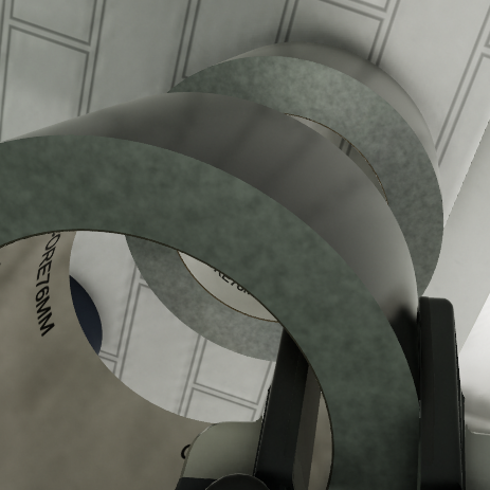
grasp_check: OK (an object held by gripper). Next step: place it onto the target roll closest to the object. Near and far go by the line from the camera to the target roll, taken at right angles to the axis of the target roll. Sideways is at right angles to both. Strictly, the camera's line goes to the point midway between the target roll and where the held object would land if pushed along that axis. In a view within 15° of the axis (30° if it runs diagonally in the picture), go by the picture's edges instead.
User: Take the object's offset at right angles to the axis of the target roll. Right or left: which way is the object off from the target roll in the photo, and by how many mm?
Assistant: Left, 4.7 mm
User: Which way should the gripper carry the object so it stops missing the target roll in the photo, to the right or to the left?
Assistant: It should carry it to the right.
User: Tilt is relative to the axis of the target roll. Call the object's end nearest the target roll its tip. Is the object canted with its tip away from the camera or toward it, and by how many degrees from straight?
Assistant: Tip away from the camera, 2°
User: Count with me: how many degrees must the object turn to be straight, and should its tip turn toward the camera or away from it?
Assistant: 2 degrees, toward the camera.
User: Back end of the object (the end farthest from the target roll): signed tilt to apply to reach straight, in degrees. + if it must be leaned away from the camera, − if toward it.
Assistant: 2°
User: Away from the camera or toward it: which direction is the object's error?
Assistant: Away from the camera.
